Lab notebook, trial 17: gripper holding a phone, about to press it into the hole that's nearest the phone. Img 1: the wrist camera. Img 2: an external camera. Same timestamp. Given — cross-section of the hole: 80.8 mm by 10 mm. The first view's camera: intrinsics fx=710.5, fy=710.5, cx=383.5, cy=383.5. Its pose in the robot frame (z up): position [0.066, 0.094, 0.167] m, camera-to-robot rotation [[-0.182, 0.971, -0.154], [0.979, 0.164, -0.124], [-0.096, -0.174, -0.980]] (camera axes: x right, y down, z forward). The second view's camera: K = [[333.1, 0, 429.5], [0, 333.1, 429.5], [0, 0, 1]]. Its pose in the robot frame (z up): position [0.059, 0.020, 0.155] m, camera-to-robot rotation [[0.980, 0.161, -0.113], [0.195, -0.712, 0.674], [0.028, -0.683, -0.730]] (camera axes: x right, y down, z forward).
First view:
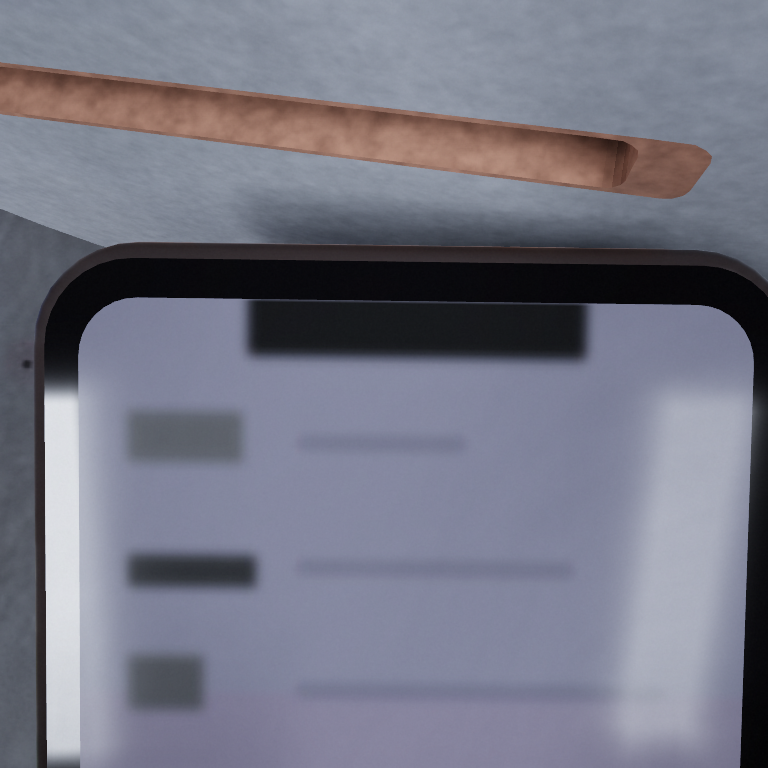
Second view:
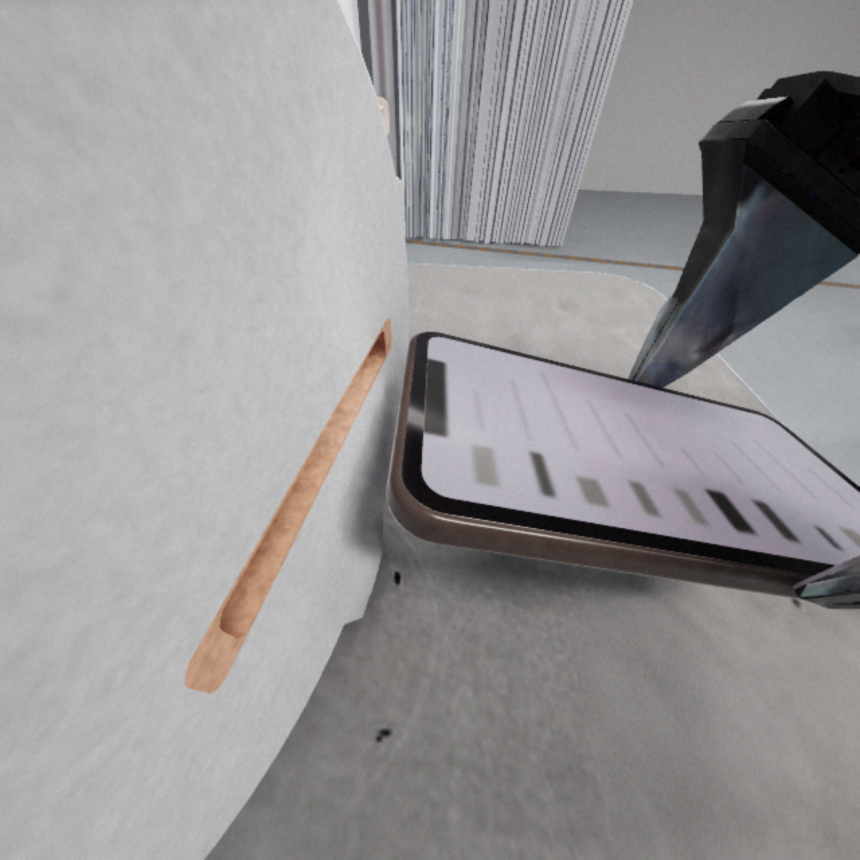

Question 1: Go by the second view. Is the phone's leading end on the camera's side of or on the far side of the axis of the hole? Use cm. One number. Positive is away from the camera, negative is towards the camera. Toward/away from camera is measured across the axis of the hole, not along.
+1.67

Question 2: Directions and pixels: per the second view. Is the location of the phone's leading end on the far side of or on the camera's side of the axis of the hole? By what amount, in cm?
1.67 cm to the far side

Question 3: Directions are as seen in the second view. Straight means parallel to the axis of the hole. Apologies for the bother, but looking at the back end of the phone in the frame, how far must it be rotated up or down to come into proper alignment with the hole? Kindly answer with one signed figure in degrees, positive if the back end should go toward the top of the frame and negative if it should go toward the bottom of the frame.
+2°

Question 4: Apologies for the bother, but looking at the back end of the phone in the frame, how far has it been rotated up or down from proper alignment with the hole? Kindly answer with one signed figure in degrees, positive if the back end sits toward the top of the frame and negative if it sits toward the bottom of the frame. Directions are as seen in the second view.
-2°

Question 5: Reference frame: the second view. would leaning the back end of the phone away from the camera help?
no

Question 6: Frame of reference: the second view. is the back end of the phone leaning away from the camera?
yes

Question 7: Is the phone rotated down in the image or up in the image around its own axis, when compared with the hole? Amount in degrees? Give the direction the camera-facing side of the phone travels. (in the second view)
7° up
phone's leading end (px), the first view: (416, 248)
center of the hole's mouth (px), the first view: (250, 121)
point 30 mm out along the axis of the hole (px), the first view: (187, 390)
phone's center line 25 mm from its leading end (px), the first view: (412, 478)
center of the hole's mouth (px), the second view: (334, 435)
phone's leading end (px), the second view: (400, 399)
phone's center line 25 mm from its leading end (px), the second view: (486, 417)
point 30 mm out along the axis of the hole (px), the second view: (464, 458)
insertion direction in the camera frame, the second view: [-0.98, -0.16, 0.11]
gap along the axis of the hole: 1.01 cm
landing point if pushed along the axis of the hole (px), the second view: (365, 394)
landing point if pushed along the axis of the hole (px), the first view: (432, 162)

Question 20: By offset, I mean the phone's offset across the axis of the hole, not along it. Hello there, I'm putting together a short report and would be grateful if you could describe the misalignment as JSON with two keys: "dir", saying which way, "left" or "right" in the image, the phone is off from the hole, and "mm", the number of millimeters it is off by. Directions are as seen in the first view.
{"dir": "right", "mm": 20.3}

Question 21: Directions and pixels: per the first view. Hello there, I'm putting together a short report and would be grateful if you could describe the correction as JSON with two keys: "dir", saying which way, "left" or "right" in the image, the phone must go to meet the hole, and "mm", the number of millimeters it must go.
{"dir": "left", "mm": 20.3}
